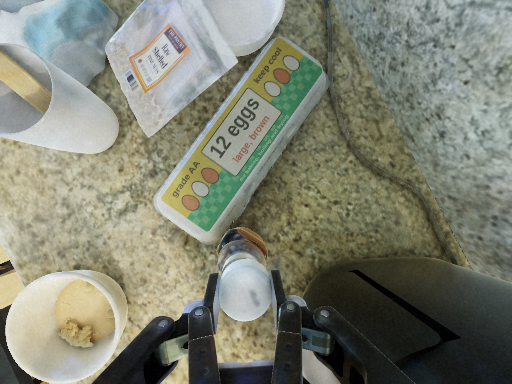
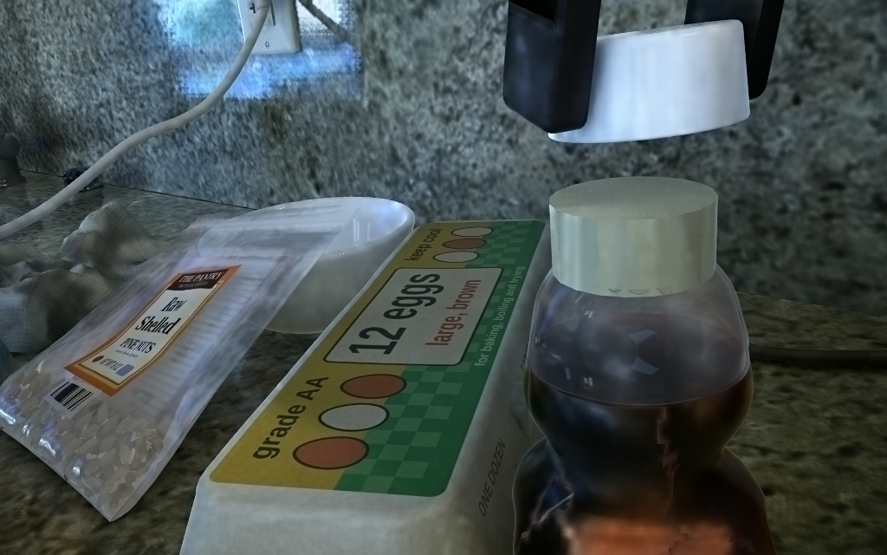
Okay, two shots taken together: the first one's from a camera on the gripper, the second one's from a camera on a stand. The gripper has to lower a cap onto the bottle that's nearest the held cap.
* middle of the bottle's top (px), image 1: (240, 278)
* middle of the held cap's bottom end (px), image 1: (245, 284)
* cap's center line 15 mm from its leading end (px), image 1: (245, 291)
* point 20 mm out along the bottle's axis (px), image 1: (240, 287)
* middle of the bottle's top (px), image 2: (630, 196)
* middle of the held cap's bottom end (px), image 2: (646, 125)
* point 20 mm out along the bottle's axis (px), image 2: (629, 102)
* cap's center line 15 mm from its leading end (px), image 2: (641, 52)
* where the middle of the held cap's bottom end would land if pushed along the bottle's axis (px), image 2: (646, 192)
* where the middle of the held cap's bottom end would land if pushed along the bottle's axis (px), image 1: (245, 278)
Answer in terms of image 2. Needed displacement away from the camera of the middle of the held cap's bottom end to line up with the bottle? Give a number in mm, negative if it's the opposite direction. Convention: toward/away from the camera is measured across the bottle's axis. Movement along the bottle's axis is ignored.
-2.4
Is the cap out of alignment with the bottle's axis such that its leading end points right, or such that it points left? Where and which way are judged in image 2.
right
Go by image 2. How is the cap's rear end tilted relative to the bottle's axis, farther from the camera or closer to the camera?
farther
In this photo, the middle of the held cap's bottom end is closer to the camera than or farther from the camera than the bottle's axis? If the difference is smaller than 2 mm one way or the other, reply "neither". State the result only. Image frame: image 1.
neither
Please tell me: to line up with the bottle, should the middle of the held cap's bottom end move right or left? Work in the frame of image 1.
left
